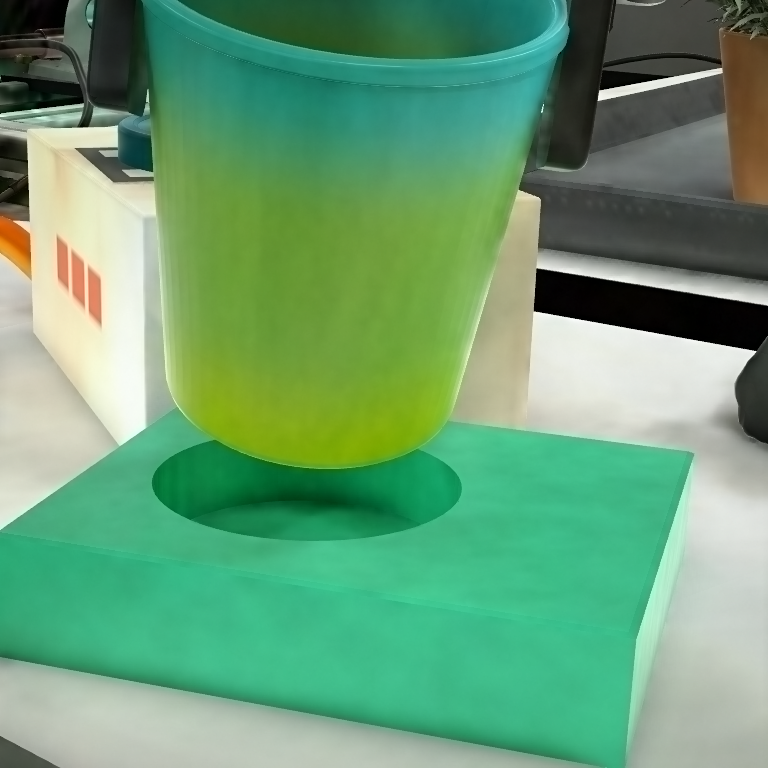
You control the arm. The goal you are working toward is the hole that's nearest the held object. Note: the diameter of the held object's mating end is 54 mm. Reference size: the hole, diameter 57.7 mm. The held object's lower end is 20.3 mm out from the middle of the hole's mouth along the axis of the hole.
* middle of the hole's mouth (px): (307, 480)
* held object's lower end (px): (310, 388)
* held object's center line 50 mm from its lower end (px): (339, 131)
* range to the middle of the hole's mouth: 28.8 cm
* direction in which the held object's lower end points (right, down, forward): [-0.12, 0.83, 0.55]
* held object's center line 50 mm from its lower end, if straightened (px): (317, 106)
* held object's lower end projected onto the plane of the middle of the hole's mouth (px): (308, 494)
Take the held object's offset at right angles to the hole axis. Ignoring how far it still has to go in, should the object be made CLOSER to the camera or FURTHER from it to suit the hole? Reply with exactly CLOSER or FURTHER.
FURTHER
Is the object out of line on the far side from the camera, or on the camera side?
On the camera side, 7.4 mm.
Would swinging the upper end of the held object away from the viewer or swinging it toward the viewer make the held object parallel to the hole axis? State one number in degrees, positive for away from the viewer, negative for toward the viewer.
16
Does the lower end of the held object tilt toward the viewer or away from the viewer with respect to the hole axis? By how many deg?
away, 16°
